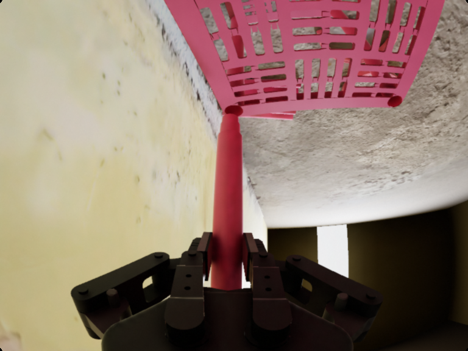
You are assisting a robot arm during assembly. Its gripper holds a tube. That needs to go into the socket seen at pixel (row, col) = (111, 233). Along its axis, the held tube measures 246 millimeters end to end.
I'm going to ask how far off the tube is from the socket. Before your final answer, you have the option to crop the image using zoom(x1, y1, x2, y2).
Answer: zoom(180, 80, 280, 180)
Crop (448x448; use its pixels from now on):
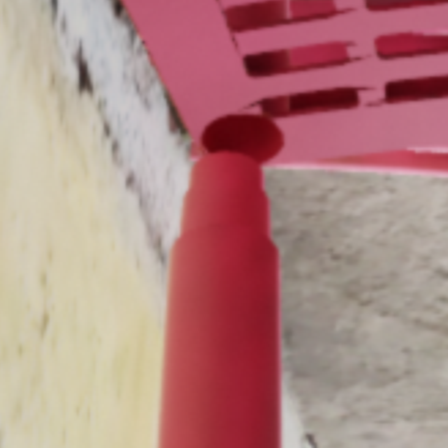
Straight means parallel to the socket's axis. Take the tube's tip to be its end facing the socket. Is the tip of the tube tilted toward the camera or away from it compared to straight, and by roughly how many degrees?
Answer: Away from the camera, 5°
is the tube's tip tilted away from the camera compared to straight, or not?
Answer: yes
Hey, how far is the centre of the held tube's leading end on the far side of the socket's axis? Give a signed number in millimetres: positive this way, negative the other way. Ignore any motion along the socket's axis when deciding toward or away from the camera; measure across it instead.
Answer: -9
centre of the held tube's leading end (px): (226, 177)
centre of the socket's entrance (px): (242, 139)
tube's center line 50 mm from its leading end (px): (222, 356)
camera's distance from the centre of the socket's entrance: 23.6 cm
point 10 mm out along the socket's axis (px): (241, 169)
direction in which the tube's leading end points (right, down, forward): [0.01, -0.90, 0.44]
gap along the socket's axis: 20 mm
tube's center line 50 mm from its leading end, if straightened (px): (218, 366)
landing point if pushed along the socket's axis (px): (229, 115)
